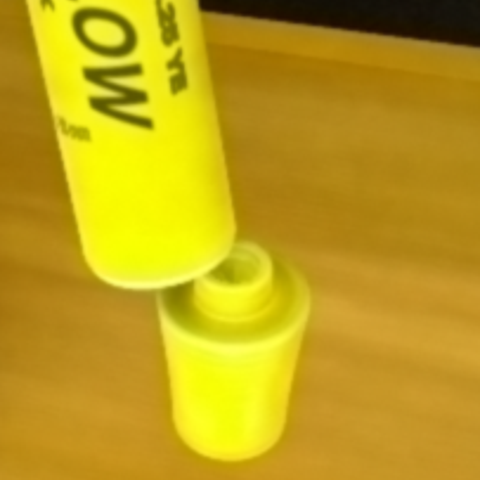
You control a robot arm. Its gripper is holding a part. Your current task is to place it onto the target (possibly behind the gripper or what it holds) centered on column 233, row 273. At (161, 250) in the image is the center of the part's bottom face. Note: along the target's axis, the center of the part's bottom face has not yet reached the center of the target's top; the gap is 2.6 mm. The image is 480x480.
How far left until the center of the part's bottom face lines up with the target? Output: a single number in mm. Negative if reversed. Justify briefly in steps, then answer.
Lower end at (161, 250), target at (233, 273)
Gap along the axis ≈ 2.6 mm
Pushed straight on, it lands at (162, 265)
Its miss has a component of 71.9 px left
Scale that way ≈ 8.32 px/mm
Offset = 71.9 / 8.32 = 8.6 mm
Answer: -8.6

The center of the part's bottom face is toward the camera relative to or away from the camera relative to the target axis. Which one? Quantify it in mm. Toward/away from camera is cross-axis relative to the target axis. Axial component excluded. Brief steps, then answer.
Lower end at (161, 250), target at (233, 273)
Gap along the axis ≈ 2.6 mm
Pushed straight on, it lands at (162, 265)
Its miss has a component of 8.4 px away from the camera
Scale that way ≈ 5.86 px/mm
Offset = 8.4 / 5.86 = 1.4 mm
Answer: away, 1.4 mm

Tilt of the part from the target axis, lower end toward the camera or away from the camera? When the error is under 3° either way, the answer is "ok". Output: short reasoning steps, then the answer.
Lower end at (161, 250)
20 mm back along its center line: (131, 98)
If it were straight, that would be at (157, 117)
The difference has a component of 25.6 px away from the camera
At about 5.65 px/mm, that's 25.6 / 5.65 = 4.5 mm
Its tail end leans asin(4.5 / 20) = 13° that way, so its lower end points toward the camera
Answer: toward

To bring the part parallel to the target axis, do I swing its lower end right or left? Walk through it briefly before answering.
Lower end at (161, 250)
20 mm back along its center line: (131, 98)
If it were straight, that would be at (157, 117)
The difference has a component of 28.1 px left
At about 9.16 px/mm, that's 28.1 / 9.16 = 3.1 mm
Its tail end leans asin(3.1 / 20) = 9° that way, so its lower end points right
Answer: left

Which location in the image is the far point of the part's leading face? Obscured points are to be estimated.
(166, 213)

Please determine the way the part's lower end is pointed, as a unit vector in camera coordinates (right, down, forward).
[0.22, 0.81, 0.54]

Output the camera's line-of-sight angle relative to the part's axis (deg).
60°

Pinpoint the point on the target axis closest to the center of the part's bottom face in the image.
(234, 258)
